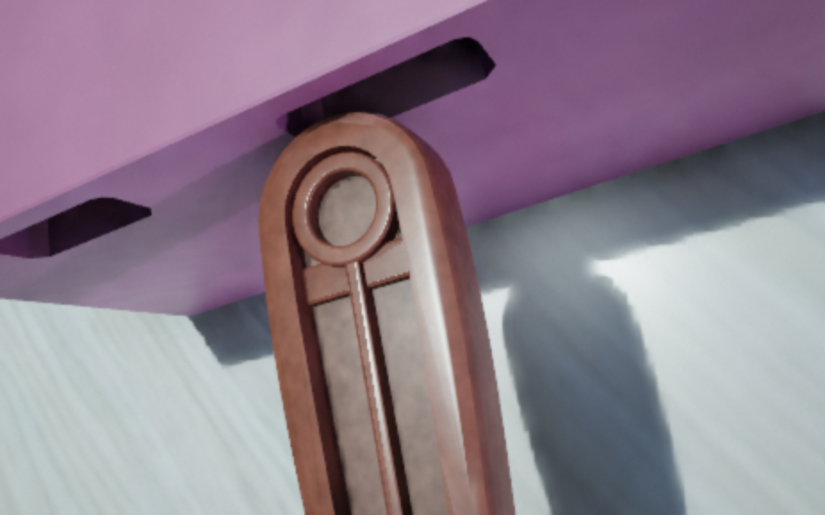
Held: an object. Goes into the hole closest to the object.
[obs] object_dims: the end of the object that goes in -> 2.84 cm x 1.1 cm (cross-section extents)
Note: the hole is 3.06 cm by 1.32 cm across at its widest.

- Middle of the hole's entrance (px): (384, 97)
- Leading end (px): (339, 125)
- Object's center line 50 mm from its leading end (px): (402, 483)
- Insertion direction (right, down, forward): [-0.19, -0.94, 0.29]
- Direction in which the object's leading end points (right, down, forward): [-0.17, -0.94, 0.30]
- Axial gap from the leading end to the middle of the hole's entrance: 0.2 mm
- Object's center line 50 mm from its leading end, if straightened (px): (410, 481)
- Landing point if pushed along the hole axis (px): (339, 124)
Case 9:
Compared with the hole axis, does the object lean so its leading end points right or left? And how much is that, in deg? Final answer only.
Right, 1°
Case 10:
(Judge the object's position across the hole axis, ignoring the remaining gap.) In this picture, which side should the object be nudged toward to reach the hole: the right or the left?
It should be nudged toward the right.
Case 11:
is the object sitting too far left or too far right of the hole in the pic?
too far left
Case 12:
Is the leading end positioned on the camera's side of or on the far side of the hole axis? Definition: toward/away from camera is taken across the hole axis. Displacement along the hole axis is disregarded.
Far side
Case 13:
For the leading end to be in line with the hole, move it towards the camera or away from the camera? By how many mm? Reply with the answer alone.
Towards, 5.4 mm
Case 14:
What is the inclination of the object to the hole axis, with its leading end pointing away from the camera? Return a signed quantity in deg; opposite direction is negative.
1
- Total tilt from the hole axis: 2°
